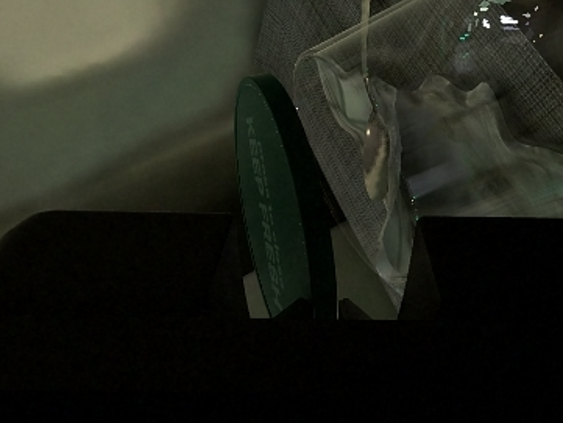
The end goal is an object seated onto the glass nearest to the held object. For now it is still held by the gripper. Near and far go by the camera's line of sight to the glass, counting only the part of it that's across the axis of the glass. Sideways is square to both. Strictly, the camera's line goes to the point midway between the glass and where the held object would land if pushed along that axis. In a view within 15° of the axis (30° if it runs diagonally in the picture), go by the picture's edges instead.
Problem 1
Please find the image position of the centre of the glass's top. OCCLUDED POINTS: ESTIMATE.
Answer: (345, 165)

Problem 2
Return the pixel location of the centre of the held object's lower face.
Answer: (285, 204)

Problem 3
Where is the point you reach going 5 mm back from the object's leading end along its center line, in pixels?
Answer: (270, 208)

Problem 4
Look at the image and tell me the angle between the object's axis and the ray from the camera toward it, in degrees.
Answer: 77°

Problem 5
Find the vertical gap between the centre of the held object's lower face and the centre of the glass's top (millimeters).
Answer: 13.6 mm

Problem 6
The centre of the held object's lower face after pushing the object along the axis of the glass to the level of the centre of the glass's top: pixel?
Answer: (320, 186)

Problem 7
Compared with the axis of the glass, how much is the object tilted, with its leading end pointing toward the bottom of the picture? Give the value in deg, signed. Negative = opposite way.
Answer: +11

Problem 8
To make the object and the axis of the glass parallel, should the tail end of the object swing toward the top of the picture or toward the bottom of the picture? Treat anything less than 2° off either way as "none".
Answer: down

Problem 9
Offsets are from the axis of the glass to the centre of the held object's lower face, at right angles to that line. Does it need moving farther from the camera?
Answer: No.

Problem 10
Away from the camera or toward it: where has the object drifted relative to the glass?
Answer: Away from it

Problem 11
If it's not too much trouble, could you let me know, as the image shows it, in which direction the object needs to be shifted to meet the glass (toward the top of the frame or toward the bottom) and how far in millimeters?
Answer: Toward the top of the frame, 2.5 mm

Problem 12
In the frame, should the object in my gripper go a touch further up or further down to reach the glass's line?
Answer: up
